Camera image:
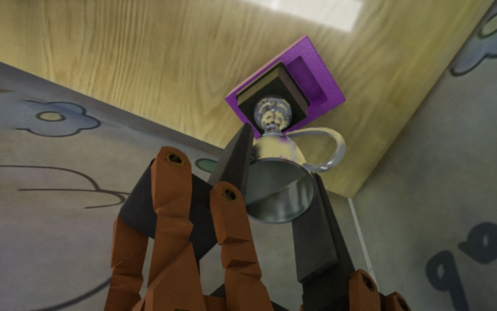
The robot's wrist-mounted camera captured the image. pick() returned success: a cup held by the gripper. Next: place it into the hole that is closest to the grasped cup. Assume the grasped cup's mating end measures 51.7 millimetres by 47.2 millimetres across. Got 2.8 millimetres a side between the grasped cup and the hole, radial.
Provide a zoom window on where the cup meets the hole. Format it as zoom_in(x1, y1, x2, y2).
zoom_in(120, 20, 350, 250)
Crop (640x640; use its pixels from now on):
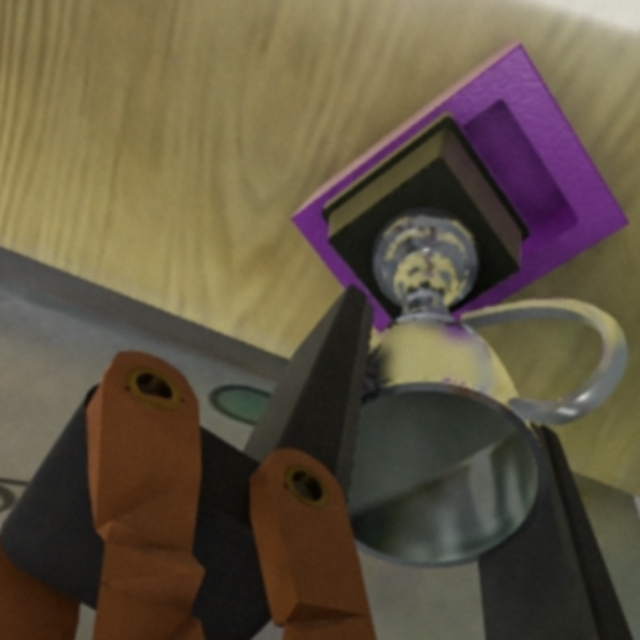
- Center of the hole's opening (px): (473,208)
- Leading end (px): (425,216)
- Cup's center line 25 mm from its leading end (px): (424,243)
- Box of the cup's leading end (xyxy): [322, 108, 530, 308]
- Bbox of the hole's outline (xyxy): [369, 96, 580, 304]
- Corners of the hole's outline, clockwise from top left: (369,194), (501,96), (580,222), (449,304)
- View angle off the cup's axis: 19 degrees
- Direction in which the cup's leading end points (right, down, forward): [0.10, -0.52, 0.85]
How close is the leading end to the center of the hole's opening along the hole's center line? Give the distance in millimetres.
Can't tell exactly when looking along the axis: probably 21 to 49 mm. A look from the side would settle it.
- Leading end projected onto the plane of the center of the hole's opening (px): (431,197)
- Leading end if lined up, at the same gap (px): (472,228)
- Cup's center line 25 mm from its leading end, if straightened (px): (419,237)
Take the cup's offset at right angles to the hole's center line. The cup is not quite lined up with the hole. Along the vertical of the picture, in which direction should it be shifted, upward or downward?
Downward
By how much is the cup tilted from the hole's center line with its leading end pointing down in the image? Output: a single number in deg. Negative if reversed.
-4
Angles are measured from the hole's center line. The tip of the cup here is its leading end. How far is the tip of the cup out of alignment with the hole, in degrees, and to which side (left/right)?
4 degrees, left
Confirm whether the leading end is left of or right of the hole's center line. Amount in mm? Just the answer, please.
15.8 mm left
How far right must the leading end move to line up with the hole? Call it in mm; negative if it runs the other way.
+15.8
